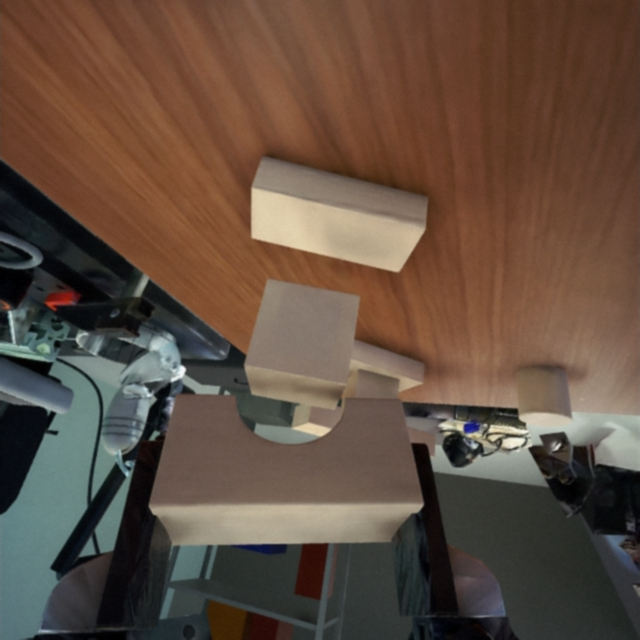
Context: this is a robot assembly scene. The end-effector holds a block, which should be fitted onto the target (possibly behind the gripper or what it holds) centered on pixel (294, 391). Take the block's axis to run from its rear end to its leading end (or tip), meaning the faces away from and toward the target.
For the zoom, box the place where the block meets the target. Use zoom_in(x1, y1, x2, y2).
zoom_in(100, 310, 430, 640)
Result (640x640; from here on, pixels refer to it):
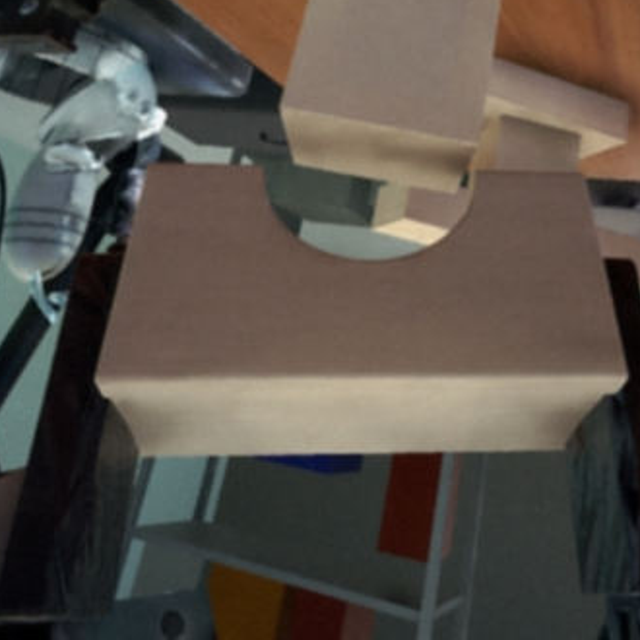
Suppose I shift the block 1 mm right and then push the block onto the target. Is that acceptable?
Not yet. That move goes the wrong way. Swing the block's rear end 10° left and 18° to the far side, pivoting on its leading end. Shift the block 1 mm left. Then slide it straight on.
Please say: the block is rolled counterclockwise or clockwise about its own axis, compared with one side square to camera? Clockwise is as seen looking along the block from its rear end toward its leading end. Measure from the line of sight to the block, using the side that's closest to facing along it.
Clockwise
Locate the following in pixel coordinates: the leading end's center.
x=367, y=218
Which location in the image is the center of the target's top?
x=376, y=157
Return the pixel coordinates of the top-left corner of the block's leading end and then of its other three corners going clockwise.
x=145, y=159, x=586, y=170, x=542, y=264, x=173, y=260
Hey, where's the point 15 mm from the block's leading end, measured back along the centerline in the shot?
x=365, y=315
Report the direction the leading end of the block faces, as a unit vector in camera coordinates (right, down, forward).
[-0.04, -0.72, 0.69]
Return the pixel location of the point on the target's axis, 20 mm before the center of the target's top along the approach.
x=349, y=288
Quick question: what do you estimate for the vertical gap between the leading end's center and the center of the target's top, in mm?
10
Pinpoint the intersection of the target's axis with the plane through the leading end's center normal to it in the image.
x=363, y=217
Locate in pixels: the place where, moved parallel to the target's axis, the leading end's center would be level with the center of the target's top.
x=379, y=157
